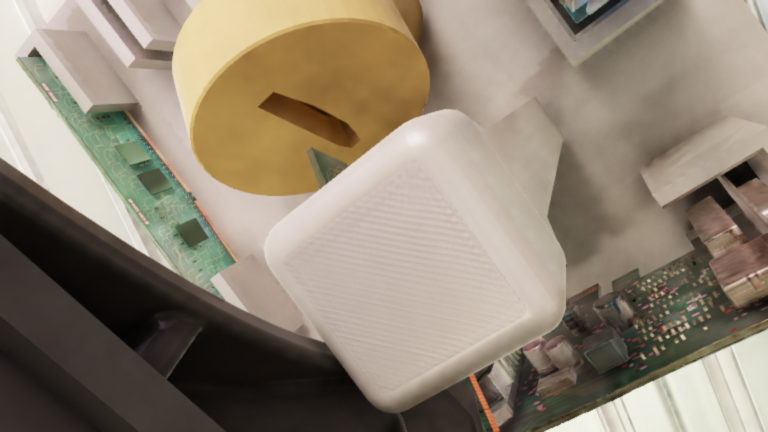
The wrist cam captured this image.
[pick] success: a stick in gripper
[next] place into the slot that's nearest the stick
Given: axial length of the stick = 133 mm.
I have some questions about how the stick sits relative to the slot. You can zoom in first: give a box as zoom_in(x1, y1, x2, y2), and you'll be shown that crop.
zoom_in(220, 0, 460, 240)
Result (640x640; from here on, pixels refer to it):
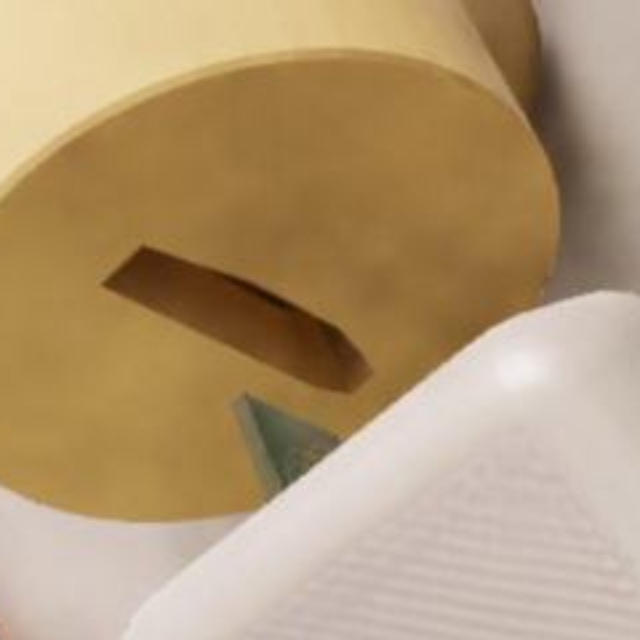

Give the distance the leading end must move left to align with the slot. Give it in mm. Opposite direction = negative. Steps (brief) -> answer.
Leading end at (342, 445), slot at (258, 324)
Gap along the axis ≈ 17.4 mm
Pushed straight in, it lands at (286, 312)
Its miss has a component of 29.6 px right
Scale that way ≈ 9.99 px/mm
Offset = 29.6 / 9.99 = 3.0 mm
So: +3.0
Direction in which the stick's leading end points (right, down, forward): [-0.36, -0.81, 0.47]
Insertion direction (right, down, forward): [-0.35, -0.80, 0.48]
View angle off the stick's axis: 56°
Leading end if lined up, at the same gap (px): (313, 457)
